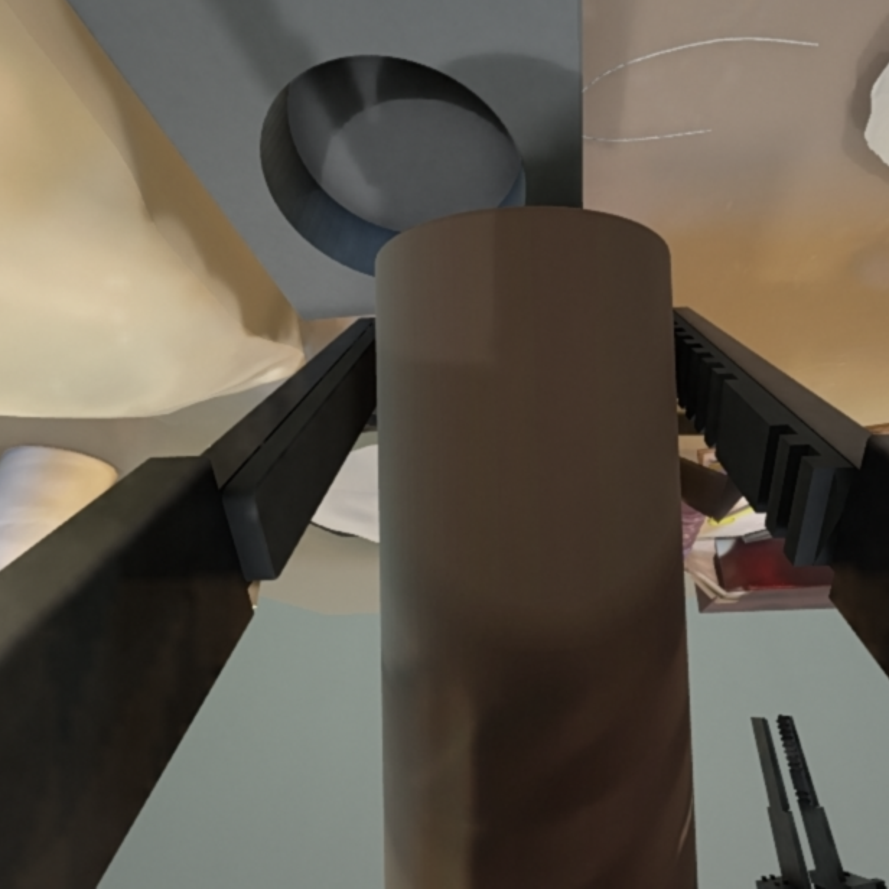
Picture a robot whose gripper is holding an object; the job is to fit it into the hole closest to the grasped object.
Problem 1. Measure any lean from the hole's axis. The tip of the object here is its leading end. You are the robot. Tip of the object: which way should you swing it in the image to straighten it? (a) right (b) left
a

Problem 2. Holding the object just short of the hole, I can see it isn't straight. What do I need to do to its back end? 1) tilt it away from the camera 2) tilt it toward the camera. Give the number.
2

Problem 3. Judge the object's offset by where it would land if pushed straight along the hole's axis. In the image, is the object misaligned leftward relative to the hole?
No

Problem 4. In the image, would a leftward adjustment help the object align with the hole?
Yes

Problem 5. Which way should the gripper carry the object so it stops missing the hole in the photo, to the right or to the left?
It should carry it to the left.
